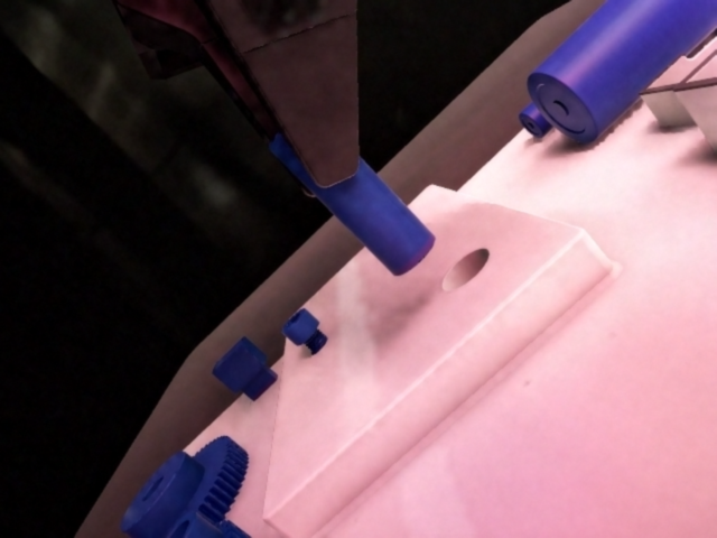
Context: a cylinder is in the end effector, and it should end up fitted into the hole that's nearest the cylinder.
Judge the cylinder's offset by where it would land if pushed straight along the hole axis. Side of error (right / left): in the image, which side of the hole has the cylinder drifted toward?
Left
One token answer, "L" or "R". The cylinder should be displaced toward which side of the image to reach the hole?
R
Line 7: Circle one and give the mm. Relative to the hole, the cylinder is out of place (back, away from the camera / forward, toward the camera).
Forward, toward the camera, 3 mm
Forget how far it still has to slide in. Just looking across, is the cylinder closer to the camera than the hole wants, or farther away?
closer
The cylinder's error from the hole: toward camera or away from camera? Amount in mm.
Toward camera, 3 mm.
